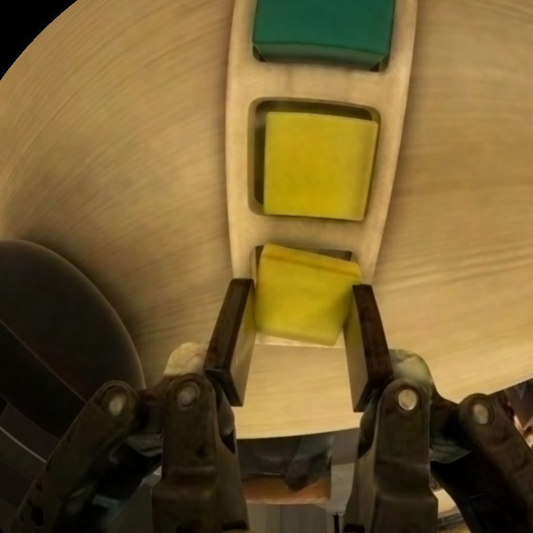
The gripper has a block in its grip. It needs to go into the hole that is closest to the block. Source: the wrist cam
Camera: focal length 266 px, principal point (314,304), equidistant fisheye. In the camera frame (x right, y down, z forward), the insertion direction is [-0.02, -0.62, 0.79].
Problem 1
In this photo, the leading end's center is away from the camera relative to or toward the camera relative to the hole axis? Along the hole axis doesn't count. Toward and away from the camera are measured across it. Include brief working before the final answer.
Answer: Leading end at (302,290), hole at (301,292)
Gap along the axis ≈ 5.0 mm
Pushed straight in, it lands at (302,282)
Its miss has a component of 10.3 px toward the camera
Scale that way ≈ 2.12 px/mm
Offset = 10.3 / 2.12 = 4.9 mm
=> toward
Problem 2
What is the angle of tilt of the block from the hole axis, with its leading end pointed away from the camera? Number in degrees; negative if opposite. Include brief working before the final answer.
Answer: If it were straight, the block would be seen about 35° from end-on
It's seen about 34° from end-on
Its back end leans 35 - 34 = 1° toward the camera, so its leading end points away from the camera
=> 1
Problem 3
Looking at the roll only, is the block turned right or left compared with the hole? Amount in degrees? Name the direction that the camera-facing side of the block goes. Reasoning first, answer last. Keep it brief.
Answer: Across its leading end, its midline runs from (258,281) to (344,298)
Matched to the hole, that would run from (258,287) to (346,292)
So it's rolled about 9° right
=> right, 9°
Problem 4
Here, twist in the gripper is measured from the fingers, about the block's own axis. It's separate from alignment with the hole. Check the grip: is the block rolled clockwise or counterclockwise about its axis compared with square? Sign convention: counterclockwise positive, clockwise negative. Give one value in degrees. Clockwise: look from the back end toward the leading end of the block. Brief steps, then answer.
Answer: Across its leading end, its midline runs from (258,281) to (344,298)
Square in the fingers, that would run from (258,288) to (346,291)
So it's rolled about 11° clockwise
=> -11
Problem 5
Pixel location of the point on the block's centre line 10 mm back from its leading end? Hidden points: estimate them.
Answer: (301,306)
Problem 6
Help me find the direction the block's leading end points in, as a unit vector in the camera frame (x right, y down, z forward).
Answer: [-0.01, -0.60, 0.80]
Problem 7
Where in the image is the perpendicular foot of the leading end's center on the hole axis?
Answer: (301,300)
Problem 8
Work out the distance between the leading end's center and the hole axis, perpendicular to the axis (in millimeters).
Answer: 4.9 mm
